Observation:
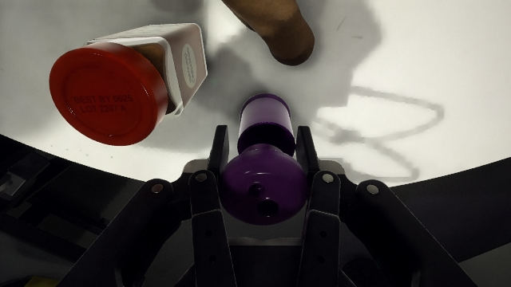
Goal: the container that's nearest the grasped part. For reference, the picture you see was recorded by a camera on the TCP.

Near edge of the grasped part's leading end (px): [261, 143]
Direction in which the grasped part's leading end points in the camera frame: [0.00, -0.53, 0.85]
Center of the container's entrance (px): [266, 147]
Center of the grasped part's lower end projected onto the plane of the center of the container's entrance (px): [261, 136]
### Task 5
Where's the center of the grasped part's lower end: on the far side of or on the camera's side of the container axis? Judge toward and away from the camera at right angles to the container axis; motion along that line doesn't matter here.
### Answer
Camera's side
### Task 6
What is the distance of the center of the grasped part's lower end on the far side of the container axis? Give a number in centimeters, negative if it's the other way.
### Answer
-0.96
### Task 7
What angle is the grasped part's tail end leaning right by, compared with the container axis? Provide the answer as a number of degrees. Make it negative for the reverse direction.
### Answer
1
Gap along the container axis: 3.27 cm
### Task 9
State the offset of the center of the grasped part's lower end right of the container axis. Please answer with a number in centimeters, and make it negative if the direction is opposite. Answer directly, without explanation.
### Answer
-0.30
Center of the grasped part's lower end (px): [262, 164]
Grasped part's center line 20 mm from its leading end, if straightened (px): [262, 187]
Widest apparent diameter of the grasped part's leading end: 49 px
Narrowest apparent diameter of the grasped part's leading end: 39 px
